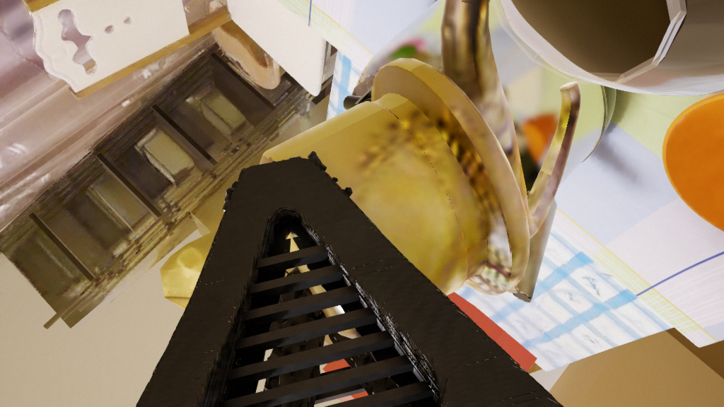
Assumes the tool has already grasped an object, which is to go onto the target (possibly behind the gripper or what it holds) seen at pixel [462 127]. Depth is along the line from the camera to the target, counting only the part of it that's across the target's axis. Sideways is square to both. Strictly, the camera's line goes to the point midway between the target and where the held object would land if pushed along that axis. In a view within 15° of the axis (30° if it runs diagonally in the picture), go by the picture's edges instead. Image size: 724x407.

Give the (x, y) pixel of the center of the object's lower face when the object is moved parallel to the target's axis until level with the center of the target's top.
(479, 146)
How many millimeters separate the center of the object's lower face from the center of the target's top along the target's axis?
11 mm
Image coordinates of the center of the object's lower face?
(453, 173)
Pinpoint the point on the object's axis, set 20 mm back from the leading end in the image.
(385, 208)
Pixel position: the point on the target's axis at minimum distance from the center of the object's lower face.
(435, 153)
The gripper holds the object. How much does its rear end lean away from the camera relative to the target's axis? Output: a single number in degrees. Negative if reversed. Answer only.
+6
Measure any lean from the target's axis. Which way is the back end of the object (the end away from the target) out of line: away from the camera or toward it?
Away from the camera
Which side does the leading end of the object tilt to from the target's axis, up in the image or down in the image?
down
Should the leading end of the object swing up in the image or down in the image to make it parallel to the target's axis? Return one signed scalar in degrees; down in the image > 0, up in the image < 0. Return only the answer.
-17
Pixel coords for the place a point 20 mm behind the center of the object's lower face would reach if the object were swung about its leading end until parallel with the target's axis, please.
(401, 225)
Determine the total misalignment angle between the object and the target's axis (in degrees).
18°
